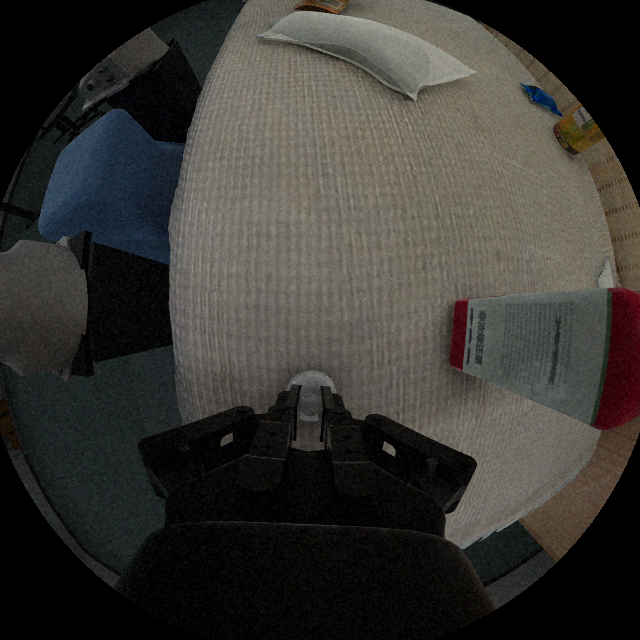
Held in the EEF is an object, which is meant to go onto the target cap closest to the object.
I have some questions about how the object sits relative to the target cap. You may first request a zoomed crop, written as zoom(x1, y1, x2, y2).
zoom(260, 360, 360, 460)
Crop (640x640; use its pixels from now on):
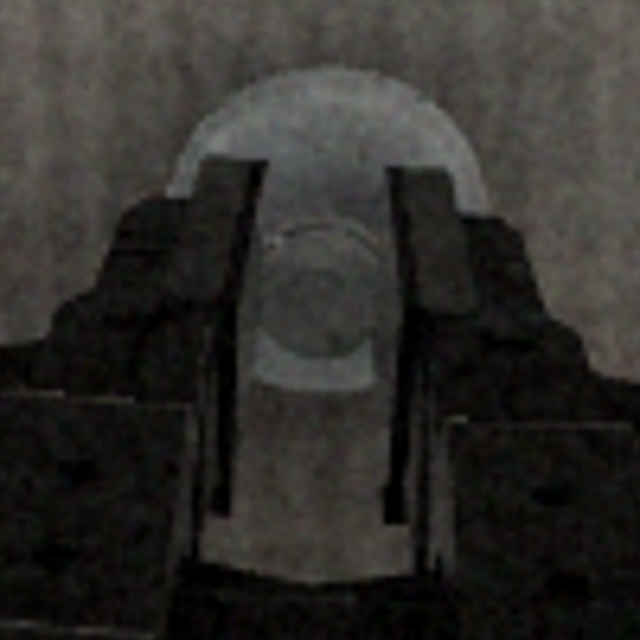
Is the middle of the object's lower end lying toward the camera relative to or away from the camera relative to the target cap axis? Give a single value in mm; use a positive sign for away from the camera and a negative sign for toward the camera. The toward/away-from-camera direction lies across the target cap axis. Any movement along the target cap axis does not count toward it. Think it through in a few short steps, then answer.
Leading end at x=322, y=266, target cap at x=324, y=252
Gap along the axis ≈ 4.4 mm
Pushed straight on, it lands at x=323, y=251
Its miss has a component of 0.6 px toward the camera
Scale that way ≈ 8.05 px/mm
Offset = 0.6 / 8.05 = 0.1 mm
=> -0.1
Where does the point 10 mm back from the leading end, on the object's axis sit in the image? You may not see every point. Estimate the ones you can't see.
x=318, y=314
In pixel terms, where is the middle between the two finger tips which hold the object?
x=320, y=273
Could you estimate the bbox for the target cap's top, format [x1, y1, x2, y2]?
[163, 99, 488, 396]
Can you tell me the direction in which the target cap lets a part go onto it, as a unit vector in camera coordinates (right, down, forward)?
[-0.01, -0.03, 1.00]
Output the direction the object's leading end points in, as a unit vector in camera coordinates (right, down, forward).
[0.00, -0.19, 0.98]
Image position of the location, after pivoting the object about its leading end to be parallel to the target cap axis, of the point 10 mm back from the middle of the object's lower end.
x=319, y=300
